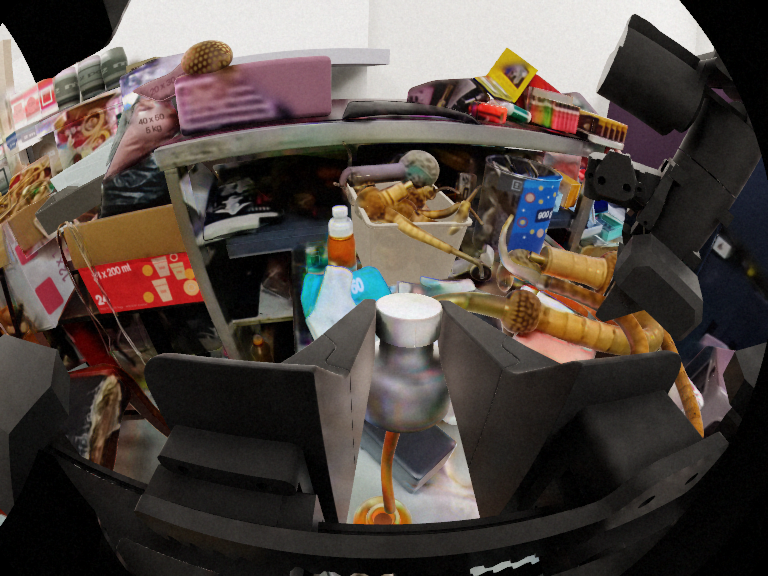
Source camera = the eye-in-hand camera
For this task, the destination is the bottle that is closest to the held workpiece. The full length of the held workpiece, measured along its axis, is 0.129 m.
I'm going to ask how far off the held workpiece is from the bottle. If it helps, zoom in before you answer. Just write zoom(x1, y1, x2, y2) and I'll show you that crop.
zoom(340, 460, 440, 560)
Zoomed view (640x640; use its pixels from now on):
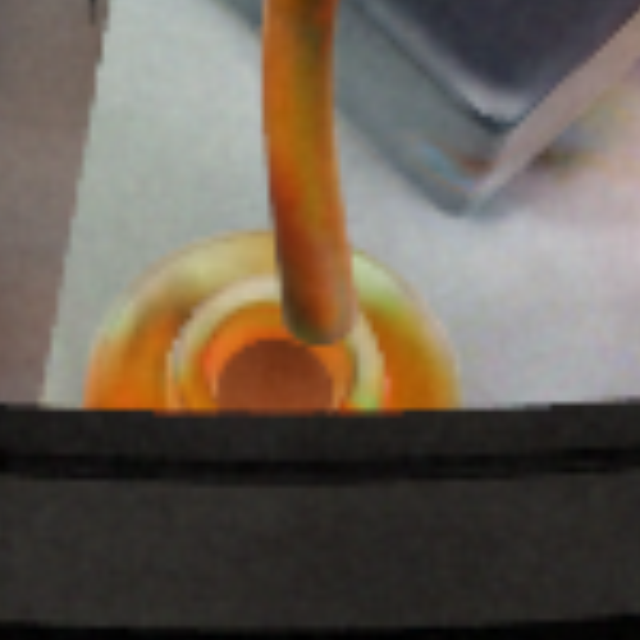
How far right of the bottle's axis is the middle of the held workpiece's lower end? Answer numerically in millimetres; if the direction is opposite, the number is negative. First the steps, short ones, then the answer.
Lower end at (319,319), bottle at (279,364)
Gap along the axis ≈ 24.0 mm
Pushed straight in, it lands at (308,367)
Its miss has a component of 29.2 px right
Scale that way ≈ 10.13 px/mm
Offset = 29.2 / 10.13 = 2.9 mm
Answer: 2.9
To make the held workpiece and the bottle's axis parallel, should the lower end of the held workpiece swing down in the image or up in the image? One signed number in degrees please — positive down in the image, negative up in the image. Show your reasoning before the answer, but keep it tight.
Lower end at (319,319)
30 mm back along its center line: (334,142)
If it were straight, that would be at (336,241)
The difference has a component of 103.4 px up in the image
At about 11.61 px/mm, that's 103.4 / 11.61 = 8.9 mm
Its top leans asin(8.9 / 30) = 17° that way, so its lower end points down in the image
Answer: -17
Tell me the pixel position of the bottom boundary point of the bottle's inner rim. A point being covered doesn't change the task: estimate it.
(279,432)
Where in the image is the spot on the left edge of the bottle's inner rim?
(204,363)
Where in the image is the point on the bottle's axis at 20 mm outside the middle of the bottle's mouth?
(285,325)
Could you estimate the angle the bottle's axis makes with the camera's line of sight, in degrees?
11°
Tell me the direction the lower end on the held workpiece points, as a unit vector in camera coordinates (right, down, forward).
[-0.03, 0.94, 0.35]
